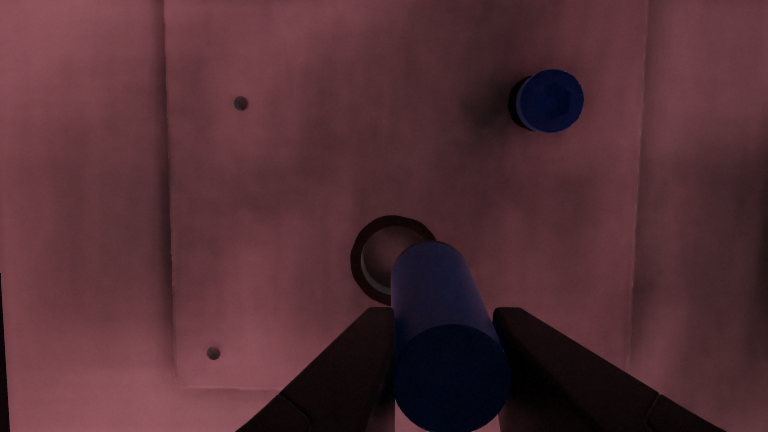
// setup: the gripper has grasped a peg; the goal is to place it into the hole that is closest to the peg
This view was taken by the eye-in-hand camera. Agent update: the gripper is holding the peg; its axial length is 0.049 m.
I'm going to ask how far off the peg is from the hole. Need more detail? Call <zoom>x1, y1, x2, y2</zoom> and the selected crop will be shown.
<zoom>310, 160, 580, 430</zoom>
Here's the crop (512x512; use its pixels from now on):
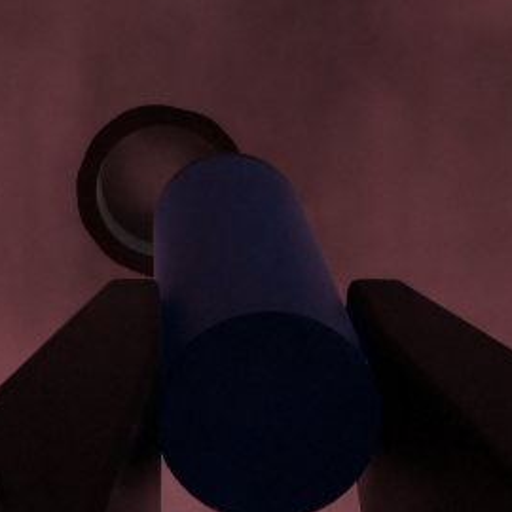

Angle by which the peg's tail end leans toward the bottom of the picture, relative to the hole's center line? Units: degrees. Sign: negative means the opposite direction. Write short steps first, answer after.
Leading end at (227, 223)
30 mm back along its center line: (247, 322)
If it were straight, that would be at (233, 298)
The difference has a component of 24.4 px toward the bottom of the picture
At about 11.48 px/mm, that's 24.4 / 11.48 = 2.1 mm
Its tail end leans asin(2.1 / 30) = 4° that way, so its leading end points toward the top of the picture
Answer: +4

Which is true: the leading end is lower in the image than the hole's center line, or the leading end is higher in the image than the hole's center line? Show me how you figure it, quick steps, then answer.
Leading end at (227, 223), hole at (163, 192)
Gap along the axis ≈ 24.1 mm
Pushed straight in, it lands at (225, 183)
Its miss has a component of 9.6 px toward the top of the picture
Scale that way ≈ 7.82 px/mm
Offset = 9.6 / 7.82 = 1.2 mm
Answer: Higher

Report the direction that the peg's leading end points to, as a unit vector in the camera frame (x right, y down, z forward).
[0.01, -0.19, 0.98]
